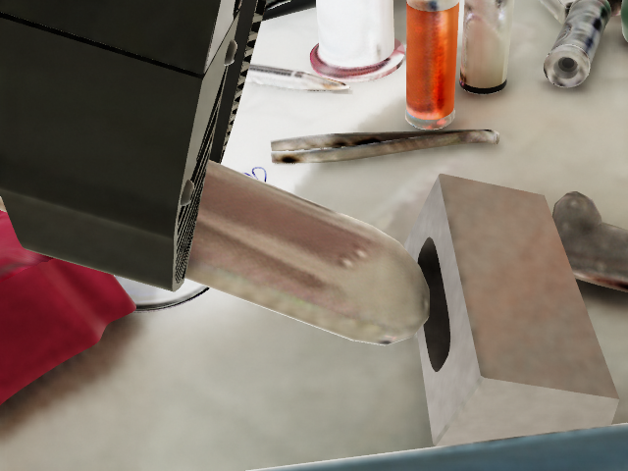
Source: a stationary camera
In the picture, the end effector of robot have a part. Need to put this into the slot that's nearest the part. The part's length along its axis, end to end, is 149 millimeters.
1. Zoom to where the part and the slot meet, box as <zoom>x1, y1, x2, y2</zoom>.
<zoom>130, 101, 500, 471</zoom>
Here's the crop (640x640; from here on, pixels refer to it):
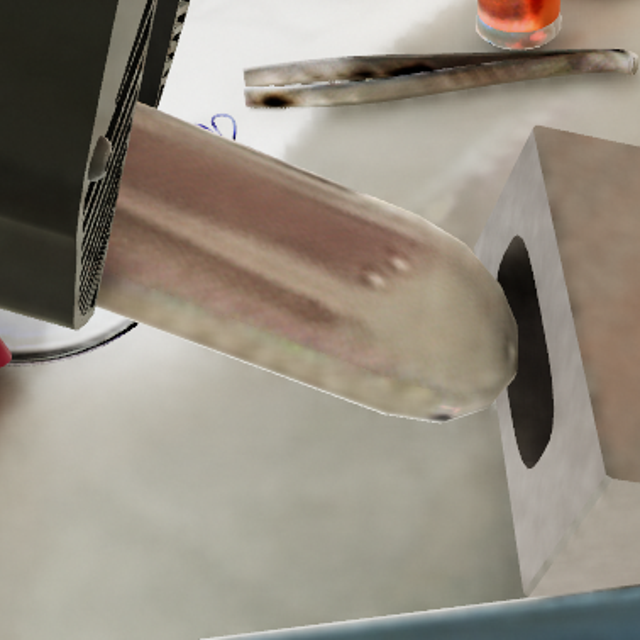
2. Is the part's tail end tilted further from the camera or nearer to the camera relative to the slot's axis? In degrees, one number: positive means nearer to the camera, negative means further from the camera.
1
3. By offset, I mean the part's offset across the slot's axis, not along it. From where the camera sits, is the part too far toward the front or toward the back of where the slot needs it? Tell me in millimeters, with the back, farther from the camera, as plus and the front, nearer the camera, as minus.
-1.4 mm
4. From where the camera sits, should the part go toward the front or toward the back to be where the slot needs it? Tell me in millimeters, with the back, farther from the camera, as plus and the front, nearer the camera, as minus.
+1.4 mm
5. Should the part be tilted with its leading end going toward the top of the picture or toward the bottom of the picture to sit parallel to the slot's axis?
up
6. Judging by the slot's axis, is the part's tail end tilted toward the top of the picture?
yes
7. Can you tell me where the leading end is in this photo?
(512, 351)
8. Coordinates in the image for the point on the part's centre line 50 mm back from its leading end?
(163, 215)
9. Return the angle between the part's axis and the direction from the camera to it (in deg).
70°
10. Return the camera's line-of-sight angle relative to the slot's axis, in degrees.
70°
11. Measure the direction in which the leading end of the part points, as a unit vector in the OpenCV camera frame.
[0.91, 0.36, 0.18]
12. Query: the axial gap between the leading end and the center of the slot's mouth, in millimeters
1.7 mm
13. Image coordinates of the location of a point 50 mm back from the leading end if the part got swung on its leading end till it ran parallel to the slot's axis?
(142, 286)
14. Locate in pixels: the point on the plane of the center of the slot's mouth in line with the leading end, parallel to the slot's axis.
(524, 353)
